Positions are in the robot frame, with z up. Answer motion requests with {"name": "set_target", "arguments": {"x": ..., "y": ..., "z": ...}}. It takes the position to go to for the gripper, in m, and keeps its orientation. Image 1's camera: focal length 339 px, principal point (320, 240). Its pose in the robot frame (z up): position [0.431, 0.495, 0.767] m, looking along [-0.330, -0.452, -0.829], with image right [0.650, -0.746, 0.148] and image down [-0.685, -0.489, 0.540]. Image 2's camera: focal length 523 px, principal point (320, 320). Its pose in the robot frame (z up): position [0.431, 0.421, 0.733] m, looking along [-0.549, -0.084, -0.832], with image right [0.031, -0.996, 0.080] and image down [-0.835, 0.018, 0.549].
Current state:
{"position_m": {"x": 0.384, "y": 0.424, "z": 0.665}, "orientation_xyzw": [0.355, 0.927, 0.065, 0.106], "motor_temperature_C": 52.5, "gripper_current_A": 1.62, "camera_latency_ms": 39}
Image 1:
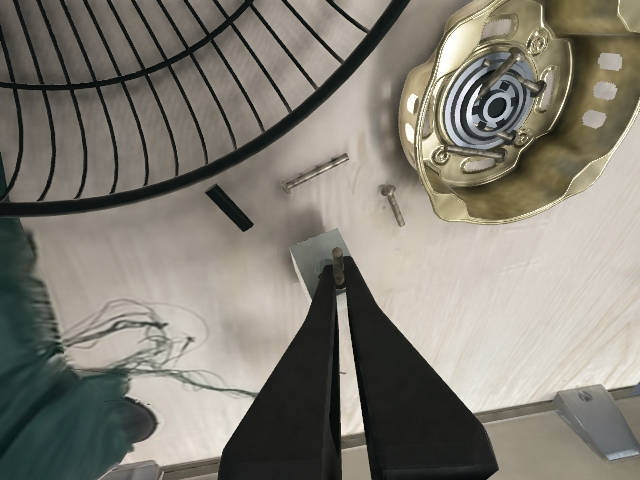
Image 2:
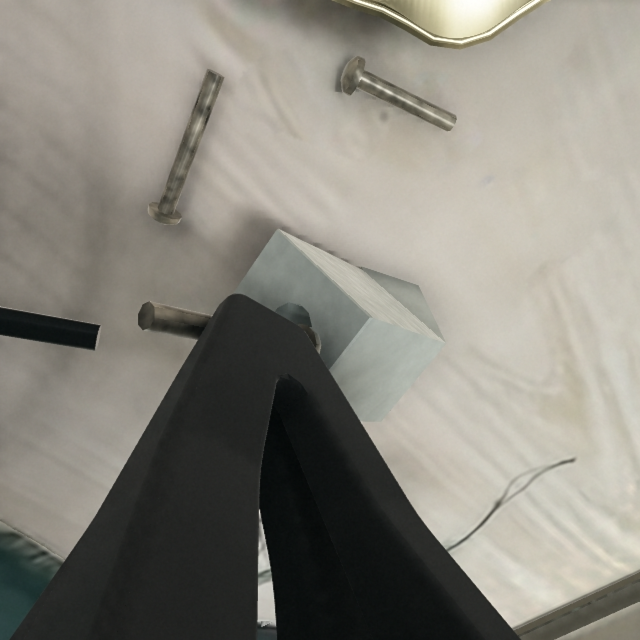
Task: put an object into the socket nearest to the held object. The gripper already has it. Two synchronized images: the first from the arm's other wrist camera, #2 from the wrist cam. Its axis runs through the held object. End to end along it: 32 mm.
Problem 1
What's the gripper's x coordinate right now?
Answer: 0.384

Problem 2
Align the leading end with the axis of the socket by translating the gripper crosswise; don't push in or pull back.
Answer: {"name": "set_target", "arguments": {"x": 0.384, "y": 0.430, "z": 0.658}}
